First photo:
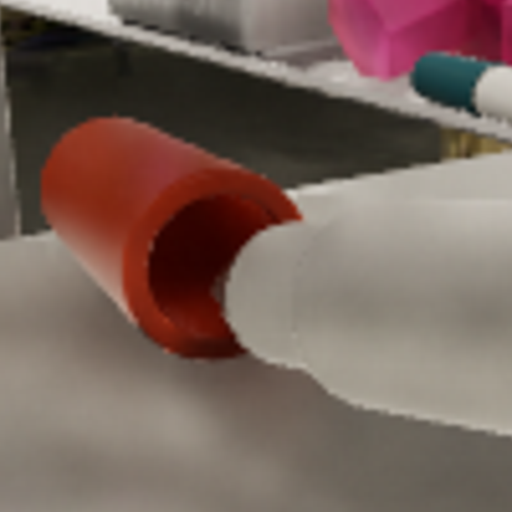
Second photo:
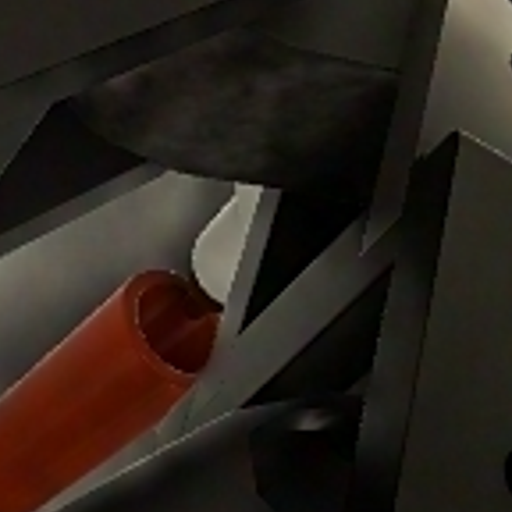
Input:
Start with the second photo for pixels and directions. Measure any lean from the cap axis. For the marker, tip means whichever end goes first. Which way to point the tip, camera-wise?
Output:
Toward the camera.
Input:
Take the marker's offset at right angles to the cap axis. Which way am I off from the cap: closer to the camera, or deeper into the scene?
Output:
Deeper into the scene.
